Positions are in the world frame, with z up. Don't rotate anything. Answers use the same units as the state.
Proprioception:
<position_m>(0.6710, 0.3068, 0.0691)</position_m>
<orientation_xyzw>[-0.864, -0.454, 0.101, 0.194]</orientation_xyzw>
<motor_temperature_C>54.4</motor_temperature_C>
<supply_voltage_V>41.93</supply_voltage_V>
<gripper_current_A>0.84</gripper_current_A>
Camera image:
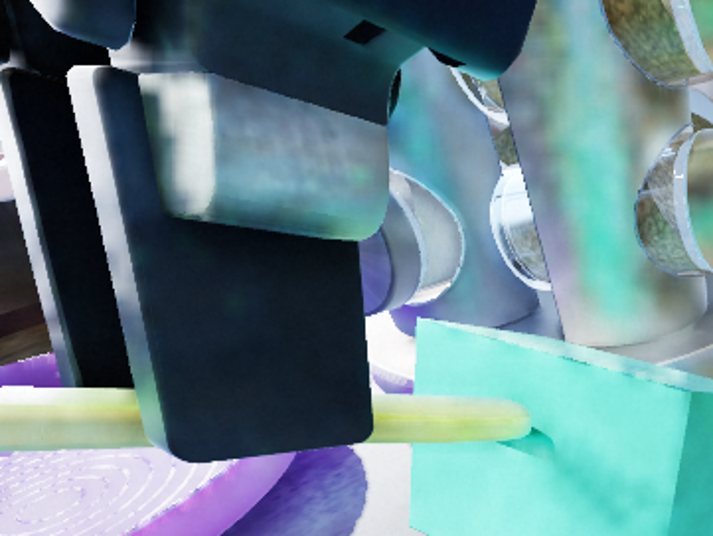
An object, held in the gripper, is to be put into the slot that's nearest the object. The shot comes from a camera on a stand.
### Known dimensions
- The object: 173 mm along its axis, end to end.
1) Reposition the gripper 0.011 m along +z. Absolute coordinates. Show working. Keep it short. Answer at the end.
Now at (0.6710, 0.3068, 0.0691)
Move by (0.0000, 0.0000, 0.0110)
x: 0.6710 + 0.0000 = 0.6710
y: 0.3068 + 0.0000 = 0.3068
z: 0.0691 + 0.0110 = 0.0801
So: (0.6710, 0.3068, 0.0801)
